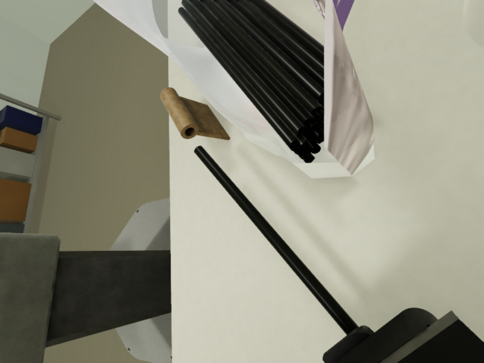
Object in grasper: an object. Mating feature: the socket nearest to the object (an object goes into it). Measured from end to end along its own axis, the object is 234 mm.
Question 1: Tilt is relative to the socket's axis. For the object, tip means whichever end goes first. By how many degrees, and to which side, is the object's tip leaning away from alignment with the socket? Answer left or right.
8 degrees, left
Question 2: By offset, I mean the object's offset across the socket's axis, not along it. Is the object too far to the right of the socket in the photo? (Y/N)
N
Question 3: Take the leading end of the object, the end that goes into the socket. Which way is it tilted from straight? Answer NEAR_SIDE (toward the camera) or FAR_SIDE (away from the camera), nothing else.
NEAR_SIDE
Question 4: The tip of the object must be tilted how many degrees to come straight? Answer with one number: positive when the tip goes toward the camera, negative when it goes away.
-2°
